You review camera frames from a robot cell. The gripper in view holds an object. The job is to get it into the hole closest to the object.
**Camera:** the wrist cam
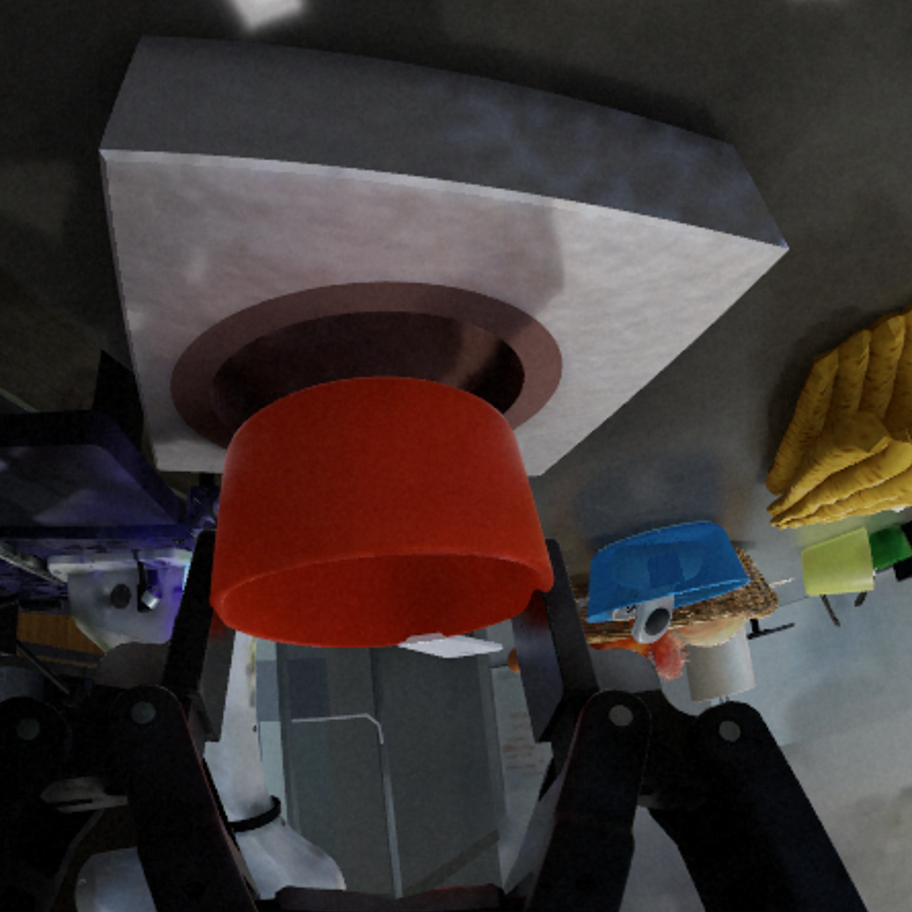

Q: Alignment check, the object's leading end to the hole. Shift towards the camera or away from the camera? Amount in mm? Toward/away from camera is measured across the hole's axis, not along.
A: 8 mm towards
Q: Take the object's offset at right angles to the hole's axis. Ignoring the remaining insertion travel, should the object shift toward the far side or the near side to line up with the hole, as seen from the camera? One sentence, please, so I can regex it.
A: It should shift toward the near side.
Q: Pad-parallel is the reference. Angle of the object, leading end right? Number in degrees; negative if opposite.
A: -5
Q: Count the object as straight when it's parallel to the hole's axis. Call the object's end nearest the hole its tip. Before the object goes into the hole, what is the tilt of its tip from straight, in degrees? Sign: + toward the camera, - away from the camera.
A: -8°
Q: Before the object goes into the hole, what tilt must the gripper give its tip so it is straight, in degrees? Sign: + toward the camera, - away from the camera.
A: +8°
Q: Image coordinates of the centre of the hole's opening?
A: (368, 401)
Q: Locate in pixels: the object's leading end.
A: (370, 452)
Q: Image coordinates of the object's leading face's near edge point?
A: (364, 370)
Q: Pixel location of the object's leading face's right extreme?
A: (504, 441)
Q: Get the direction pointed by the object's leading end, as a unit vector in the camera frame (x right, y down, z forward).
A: [-0.10, -0.79, 0.60]
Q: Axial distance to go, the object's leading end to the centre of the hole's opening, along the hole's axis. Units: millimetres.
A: 8 mm
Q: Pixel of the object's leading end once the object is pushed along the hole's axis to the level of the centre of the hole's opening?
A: (368, 418)
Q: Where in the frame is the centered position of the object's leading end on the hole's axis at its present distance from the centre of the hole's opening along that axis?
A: (371, 437)
